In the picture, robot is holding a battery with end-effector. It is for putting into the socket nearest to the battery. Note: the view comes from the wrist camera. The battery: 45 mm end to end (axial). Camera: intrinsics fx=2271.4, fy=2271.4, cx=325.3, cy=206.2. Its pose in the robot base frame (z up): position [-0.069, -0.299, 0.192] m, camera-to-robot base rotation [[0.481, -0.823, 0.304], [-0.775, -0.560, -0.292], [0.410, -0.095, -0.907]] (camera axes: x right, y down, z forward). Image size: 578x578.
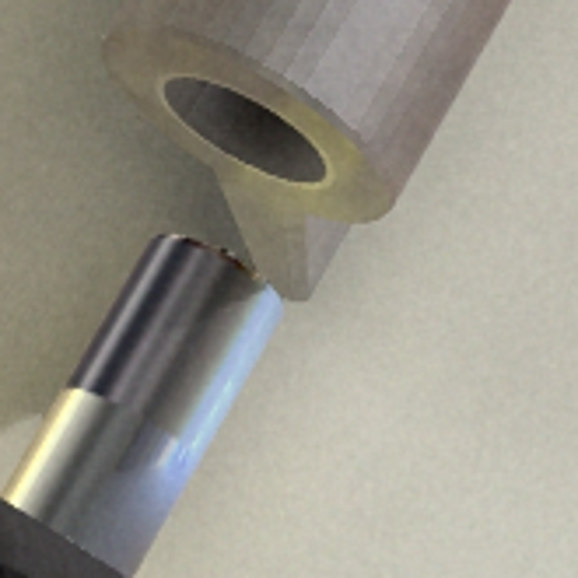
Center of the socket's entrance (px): (243, 129)

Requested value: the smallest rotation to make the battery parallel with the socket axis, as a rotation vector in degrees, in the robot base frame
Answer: [0, -1, 0]

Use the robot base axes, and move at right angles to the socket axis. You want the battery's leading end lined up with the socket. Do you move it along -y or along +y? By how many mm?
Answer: +y, 5.3 mm
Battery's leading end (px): (225, 257)
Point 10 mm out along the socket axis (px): (162, 263)
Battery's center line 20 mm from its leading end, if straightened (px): (67, 523)
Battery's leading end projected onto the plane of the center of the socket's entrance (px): (266, 189)
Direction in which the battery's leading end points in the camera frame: [0.47, -0.83, 0.31]
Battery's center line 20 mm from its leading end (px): (70, 525)
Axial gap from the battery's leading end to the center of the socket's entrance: 5.4 mm

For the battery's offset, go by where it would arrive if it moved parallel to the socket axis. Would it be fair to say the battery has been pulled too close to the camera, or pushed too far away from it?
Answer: pushed

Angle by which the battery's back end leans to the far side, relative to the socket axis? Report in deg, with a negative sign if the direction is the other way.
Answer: -1
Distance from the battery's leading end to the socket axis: 8.8 mm
